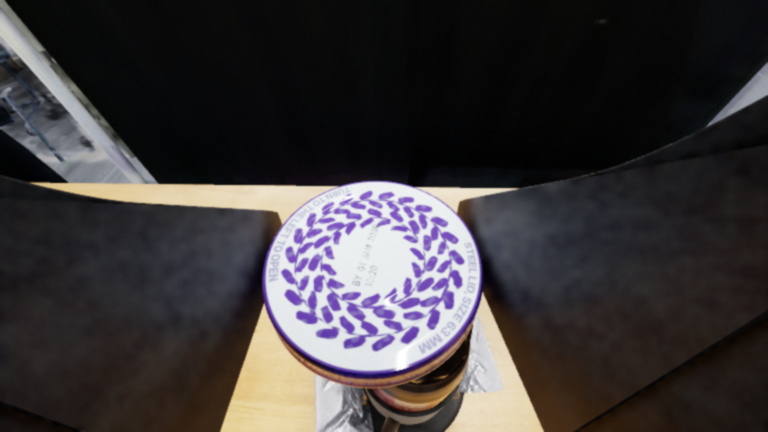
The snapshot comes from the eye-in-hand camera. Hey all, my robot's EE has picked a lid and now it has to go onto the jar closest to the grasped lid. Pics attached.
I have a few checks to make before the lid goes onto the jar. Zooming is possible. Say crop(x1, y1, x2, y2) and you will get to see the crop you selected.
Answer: crop(160, 12, 580, 432)
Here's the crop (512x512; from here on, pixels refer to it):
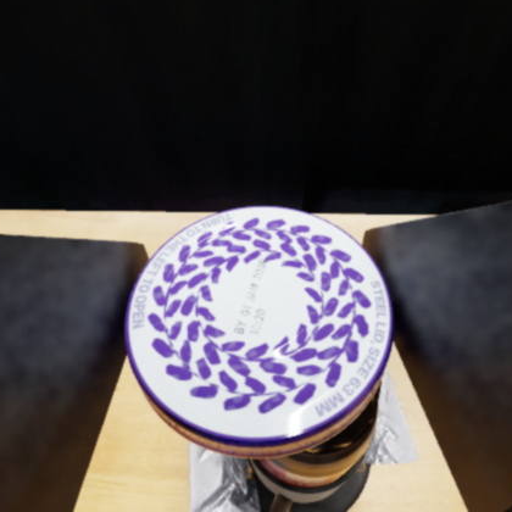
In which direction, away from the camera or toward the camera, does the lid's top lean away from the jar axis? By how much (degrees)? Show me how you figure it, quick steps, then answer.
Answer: If it were straight, the lid would be seen about 28° from end-on
It's seen about 29° from end-on
Its top leans 29 - 28 = 1° away from the camera, so its leading end points toward the camera
Final answer: Away, 1°
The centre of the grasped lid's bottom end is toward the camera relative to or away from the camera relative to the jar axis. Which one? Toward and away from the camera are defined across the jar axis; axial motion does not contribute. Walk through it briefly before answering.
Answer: Leading end at (260, 314), jar at (314, 375)
Gap along the axis ≈ 79.5 mm
Pushed straight on, it lands at (267, 401)
Its miss has a component of 32.6 px toward the camera
Scale that way ≈ 2.27 px/mm
Offset = 32.6 / 2.27 = 14.4 mm
Final answer: Toward
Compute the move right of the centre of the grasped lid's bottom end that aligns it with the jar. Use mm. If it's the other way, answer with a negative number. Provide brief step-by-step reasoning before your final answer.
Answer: Leading end at (260, 314), jar at (314, 375)
Gap along the axis ≈ 79.5 mm
Pushed straight on, it lands at (267, 401)
Its miss has a component of 44.8 px left
Scale that way ≈ 2.23 px/mm
Offset = 44.8 / 2.23 = 20.1 mm
Final answer: 20.1
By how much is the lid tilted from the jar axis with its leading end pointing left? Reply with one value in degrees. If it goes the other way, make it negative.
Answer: 0
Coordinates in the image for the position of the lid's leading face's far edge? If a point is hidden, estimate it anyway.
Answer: (276, 223)
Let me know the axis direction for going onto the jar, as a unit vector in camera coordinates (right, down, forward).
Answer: [0.01, 0.63, 0.78]
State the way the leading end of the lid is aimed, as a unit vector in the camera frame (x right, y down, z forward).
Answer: [0.01, 0.63, 0.77]
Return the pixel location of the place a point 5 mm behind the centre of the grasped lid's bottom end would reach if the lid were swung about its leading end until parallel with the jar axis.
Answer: (260, 305)
